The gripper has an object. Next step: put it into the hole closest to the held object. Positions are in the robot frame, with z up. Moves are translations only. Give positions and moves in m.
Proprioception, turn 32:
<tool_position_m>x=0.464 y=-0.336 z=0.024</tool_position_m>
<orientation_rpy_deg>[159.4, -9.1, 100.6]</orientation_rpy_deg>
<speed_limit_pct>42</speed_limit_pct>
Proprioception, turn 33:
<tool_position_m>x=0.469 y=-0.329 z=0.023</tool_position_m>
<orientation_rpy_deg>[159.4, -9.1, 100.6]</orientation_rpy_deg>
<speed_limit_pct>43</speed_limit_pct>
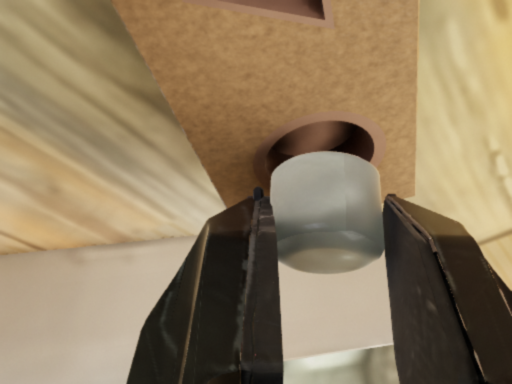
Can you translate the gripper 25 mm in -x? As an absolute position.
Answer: x=0.444 y=-0.329 z=0.023

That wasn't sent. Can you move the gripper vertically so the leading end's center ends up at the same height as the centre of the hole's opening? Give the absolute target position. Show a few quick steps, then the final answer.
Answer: Now at x=0.469 y=-0.329 z=0.023
Move by x=0.000 y=0.000 z=-0.006
x: 0.469 + 0.000 = 0.469
y: -0.329 + 0.000 = -0.329
z: 0.023 - 0.006 = 0.017
Answer: x=0.469 y=-0.329 z=0.017

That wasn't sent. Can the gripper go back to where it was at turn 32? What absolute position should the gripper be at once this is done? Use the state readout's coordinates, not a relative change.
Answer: x=0.464 y=-0.336 z=0.024
